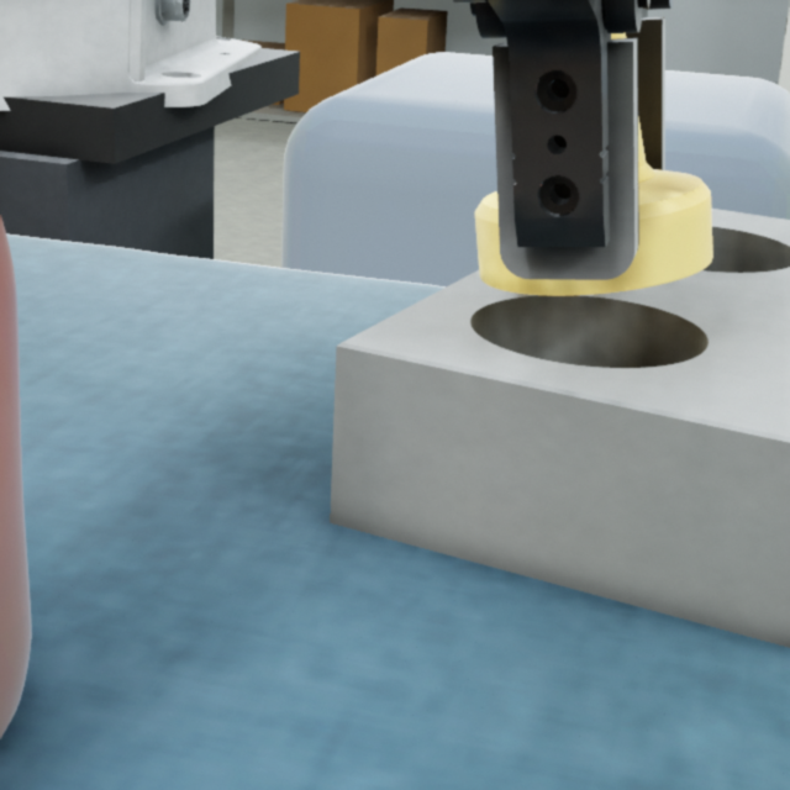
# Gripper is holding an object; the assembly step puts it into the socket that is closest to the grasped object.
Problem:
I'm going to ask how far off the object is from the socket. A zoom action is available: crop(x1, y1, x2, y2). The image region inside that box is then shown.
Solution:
crop(370, 110, 790, 530)
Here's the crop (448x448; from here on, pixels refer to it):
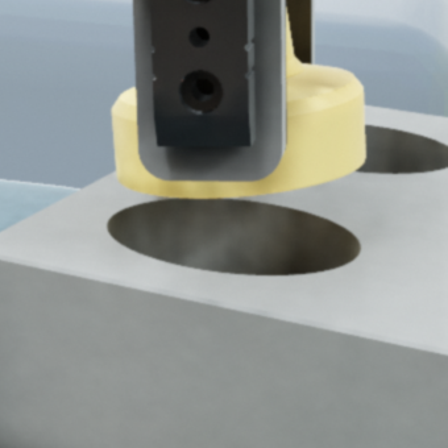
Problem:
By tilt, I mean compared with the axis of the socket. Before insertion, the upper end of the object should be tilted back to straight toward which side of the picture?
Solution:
Right
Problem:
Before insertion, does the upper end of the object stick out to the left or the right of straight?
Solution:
left
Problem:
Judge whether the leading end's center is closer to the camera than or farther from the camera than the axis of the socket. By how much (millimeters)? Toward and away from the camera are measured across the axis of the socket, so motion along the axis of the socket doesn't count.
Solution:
Farther, 0.4 mm
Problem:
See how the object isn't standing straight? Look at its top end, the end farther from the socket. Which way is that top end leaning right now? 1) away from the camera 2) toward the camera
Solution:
1
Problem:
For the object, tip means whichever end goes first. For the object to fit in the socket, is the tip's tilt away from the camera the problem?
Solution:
No
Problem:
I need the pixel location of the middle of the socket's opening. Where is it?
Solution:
[233, 233]
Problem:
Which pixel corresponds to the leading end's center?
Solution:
[240, 169]
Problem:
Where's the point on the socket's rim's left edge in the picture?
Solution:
[107, 222]
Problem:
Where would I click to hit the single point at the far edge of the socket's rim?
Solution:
[236, 199]
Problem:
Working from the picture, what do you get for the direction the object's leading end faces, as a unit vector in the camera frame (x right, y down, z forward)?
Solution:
[0.13, 0.95, 0.29]
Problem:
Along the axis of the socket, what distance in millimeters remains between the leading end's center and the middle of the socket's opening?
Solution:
11.3 mm
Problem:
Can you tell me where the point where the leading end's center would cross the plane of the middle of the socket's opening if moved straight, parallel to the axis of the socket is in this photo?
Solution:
[234, 233]
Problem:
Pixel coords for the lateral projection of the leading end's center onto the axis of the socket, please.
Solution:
[239, 170]
